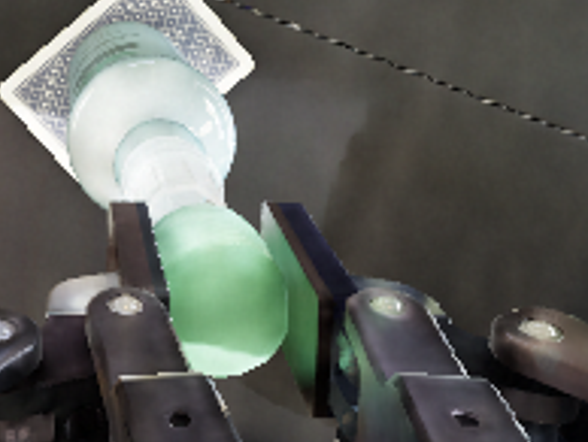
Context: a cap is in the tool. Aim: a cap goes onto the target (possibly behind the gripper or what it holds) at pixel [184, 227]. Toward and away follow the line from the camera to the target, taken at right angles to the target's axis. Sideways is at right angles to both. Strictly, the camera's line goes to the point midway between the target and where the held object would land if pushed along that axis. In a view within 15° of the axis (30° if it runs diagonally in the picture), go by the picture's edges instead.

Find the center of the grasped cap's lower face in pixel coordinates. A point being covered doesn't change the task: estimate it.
[200, 262]
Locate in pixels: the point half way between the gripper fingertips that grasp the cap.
[201, 247]
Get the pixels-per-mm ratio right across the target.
4.6
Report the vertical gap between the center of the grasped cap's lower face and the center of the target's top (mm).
14 mm
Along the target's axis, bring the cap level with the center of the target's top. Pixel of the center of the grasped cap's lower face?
[189, 234]
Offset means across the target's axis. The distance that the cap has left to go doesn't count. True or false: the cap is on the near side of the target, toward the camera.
False
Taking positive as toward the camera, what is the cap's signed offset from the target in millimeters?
-2 mm
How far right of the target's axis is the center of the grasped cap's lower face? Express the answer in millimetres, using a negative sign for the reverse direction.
0
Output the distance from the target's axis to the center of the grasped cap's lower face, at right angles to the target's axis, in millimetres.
2 mm
